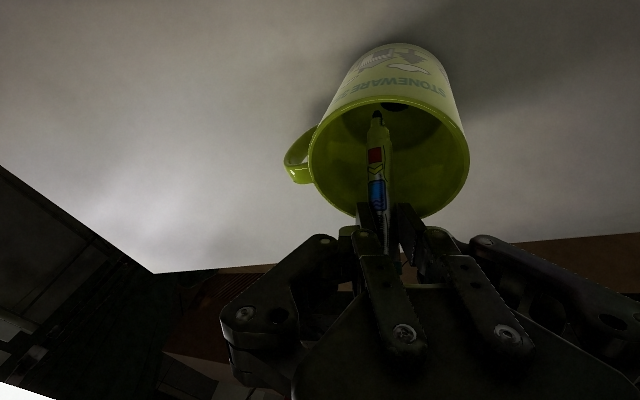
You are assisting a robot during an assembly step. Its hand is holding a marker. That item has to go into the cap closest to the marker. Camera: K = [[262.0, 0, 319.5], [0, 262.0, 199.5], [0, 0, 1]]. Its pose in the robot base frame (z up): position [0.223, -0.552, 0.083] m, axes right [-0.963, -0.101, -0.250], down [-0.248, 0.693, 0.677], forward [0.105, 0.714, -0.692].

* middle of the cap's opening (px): [393, 104]
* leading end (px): [376, 110]
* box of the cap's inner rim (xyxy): [382, 97, 405, 110]
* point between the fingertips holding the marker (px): [381, 216]
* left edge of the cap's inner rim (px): [382, 102]
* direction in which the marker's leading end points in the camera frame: [0.00, -0.98, 0.22]
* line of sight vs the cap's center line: 58°
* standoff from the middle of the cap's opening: 4.9 mm
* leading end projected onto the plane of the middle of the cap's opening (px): [378, 104]
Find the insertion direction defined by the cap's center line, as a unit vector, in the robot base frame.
[0.00, -0.57, -0.82]
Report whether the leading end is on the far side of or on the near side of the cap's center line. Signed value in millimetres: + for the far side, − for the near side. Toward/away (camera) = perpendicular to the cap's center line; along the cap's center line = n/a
3.1
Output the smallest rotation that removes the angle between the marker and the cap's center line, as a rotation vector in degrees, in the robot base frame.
[-2, 13, -9]
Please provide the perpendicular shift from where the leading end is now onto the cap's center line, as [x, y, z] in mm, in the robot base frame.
[-9.7, -2.9, 2.0]
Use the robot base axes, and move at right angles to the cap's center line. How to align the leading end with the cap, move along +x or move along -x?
-x
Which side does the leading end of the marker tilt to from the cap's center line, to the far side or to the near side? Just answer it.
far side
